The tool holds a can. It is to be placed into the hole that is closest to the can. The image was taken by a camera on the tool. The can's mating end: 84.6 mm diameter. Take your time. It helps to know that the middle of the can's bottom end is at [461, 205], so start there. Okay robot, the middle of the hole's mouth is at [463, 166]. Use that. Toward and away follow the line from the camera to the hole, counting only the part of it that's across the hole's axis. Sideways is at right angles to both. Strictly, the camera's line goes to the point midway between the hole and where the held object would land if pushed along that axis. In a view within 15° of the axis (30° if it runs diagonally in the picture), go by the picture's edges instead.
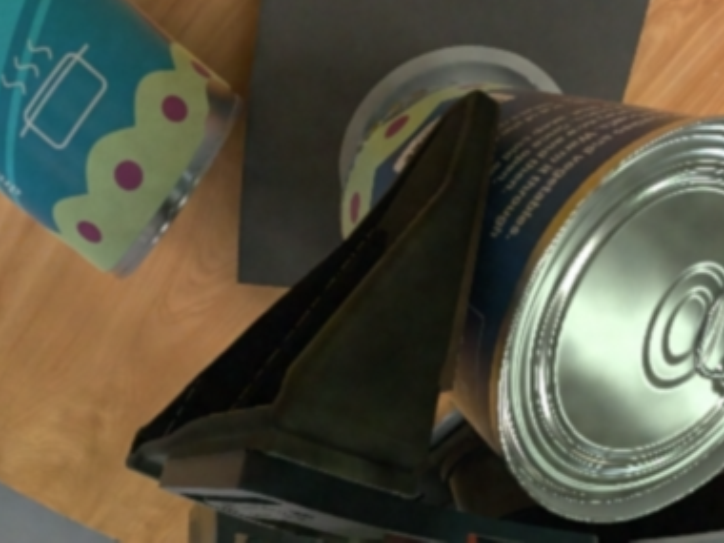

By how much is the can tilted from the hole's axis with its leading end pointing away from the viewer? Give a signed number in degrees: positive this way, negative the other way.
7
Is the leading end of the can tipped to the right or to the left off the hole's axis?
left
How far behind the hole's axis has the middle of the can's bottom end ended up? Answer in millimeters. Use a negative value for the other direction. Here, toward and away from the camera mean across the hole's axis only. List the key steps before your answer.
Leading end at [461, 205], hole at [463, 166]
Gap along the axis ≈ 36.9 mm
Pushed straight in, it lands at [439, 160]
Its miss has a component of 16.5 px toward the viewer
Scale that way ≈ 2.25 px/mm
Offset = 16.5 / 2.25 = 7.3 mm
So: -7.3
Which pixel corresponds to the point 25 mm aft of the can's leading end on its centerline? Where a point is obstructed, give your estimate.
[495, 225]
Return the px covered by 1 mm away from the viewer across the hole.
2.2
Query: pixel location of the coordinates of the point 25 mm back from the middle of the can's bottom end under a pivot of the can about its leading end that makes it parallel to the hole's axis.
[481, 243]
